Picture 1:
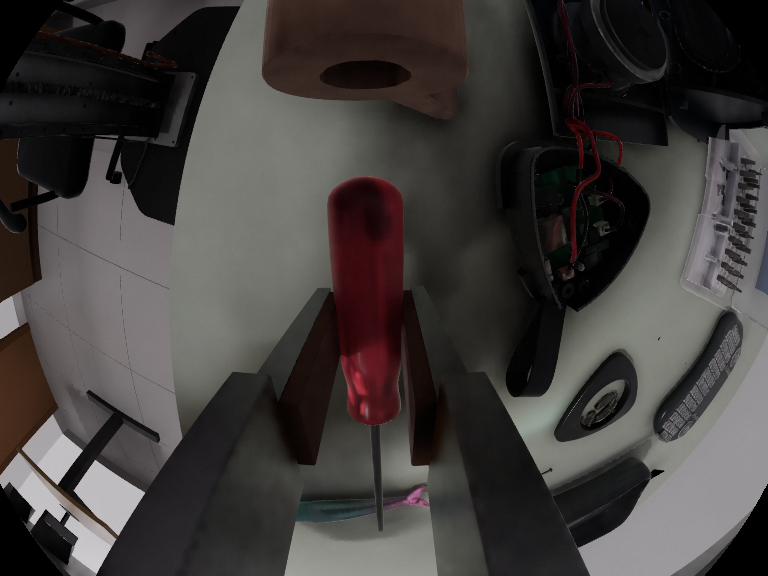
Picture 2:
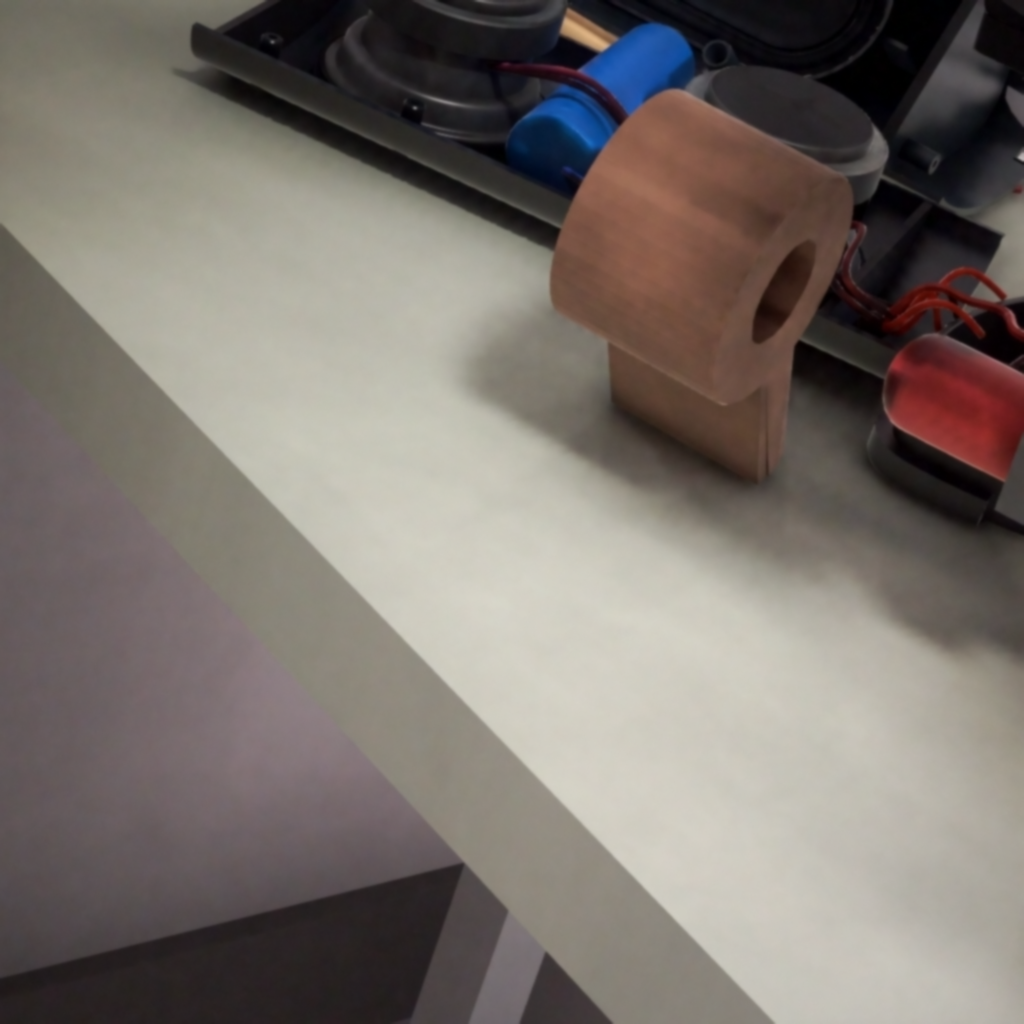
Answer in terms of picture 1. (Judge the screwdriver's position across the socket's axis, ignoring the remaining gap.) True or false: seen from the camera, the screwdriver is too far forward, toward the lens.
False
